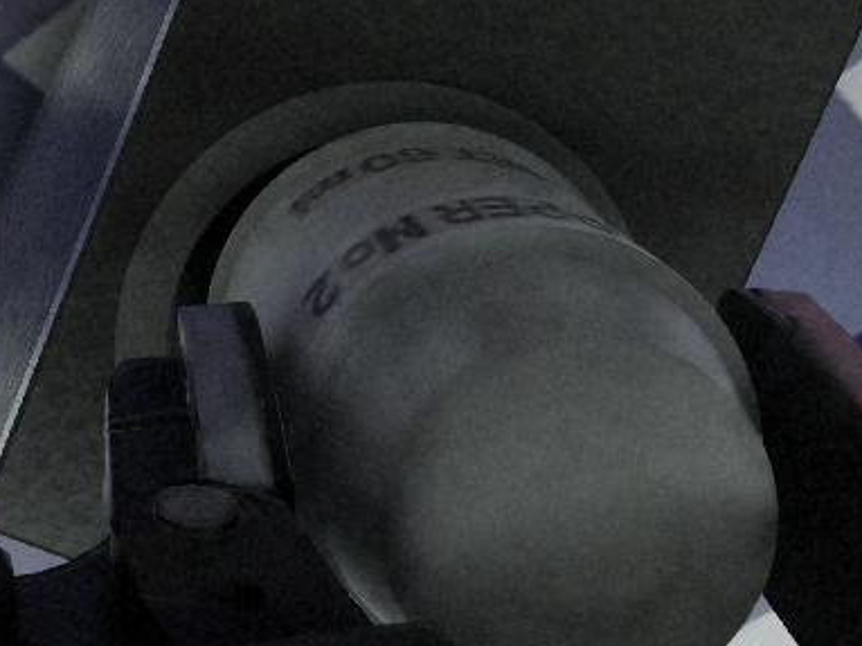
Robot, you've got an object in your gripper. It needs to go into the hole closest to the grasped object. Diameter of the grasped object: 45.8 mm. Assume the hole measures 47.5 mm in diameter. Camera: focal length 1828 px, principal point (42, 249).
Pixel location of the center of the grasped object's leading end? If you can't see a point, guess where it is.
(414, 330)

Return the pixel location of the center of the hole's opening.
(382, 349)

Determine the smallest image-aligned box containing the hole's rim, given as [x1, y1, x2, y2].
[167, 134, 598, 555]

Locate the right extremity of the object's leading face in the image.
(624, 331)

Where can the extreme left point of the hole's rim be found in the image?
(166, 347)

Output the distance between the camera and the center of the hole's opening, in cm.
20.5 cm

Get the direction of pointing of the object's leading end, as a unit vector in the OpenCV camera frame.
[0.02, -0.17, 0.99]

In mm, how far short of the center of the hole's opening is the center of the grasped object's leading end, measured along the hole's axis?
1 mm

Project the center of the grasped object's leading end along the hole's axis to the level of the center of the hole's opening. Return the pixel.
(412, 328)

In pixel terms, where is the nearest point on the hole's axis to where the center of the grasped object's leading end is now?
(384, 351)

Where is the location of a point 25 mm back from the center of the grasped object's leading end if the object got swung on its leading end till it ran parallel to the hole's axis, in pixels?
(459, 384)

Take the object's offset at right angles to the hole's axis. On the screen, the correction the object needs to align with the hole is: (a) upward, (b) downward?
(b) downward

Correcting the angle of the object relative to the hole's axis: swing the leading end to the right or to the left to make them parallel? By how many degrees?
0°
